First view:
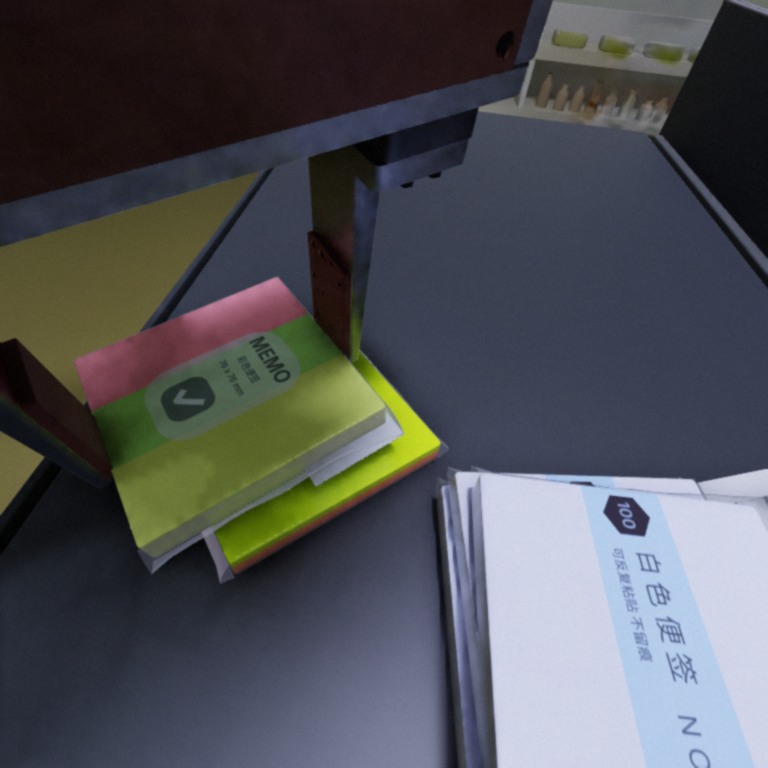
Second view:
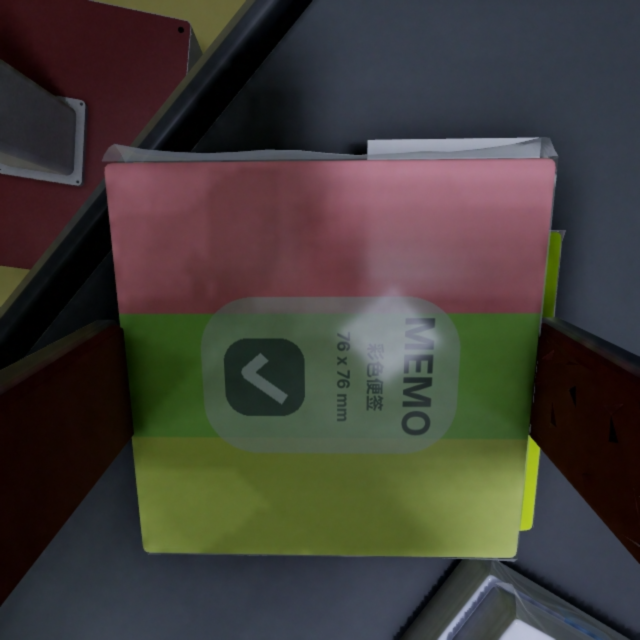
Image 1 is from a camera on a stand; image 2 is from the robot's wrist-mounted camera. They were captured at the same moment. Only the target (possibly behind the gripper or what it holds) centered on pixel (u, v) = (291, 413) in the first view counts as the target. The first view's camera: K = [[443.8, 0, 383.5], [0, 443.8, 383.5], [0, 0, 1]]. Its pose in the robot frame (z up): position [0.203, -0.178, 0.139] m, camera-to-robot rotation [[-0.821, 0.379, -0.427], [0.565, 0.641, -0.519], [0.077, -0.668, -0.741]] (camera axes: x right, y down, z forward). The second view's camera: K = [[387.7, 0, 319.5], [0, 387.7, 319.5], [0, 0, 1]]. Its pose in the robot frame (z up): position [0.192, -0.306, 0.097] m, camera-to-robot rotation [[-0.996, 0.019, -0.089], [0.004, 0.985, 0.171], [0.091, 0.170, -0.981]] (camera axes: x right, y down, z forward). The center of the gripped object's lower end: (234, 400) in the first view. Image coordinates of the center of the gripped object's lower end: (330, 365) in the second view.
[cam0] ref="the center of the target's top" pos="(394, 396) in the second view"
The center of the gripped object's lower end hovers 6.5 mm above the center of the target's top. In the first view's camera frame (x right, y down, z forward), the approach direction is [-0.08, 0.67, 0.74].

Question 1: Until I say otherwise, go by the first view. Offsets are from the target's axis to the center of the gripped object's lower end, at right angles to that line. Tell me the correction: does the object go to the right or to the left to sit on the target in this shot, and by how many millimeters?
To the right, 18.3 millimeters
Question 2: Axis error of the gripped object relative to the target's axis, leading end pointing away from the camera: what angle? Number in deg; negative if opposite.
3
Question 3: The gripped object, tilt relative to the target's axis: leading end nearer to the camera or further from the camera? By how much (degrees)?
3 deg further
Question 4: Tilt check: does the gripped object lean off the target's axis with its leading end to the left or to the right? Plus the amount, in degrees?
6 deg right
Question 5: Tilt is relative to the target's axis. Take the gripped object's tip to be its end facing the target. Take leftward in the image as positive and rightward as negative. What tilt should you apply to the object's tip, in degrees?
6°
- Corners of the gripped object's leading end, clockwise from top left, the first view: (84, 369), (280, 286), (404, 435), (160, 584)
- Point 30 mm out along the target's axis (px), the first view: (284, 352)
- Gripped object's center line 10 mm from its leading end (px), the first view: (226, 382)
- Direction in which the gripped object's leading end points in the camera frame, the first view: [0.01, 0.61, 0.79]
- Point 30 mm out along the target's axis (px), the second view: (445, 464)
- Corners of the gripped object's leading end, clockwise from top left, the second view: (127, 144), (539, 138), (501, 550), (164, 545)
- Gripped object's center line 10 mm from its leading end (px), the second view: (330, 380)
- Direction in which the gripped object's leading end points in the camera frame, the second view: [0.03, -0.18, 0.98]
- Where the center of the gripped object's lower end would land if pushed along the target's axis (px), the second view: (327, 357)
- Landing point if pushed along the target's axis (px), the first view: (237, 411)
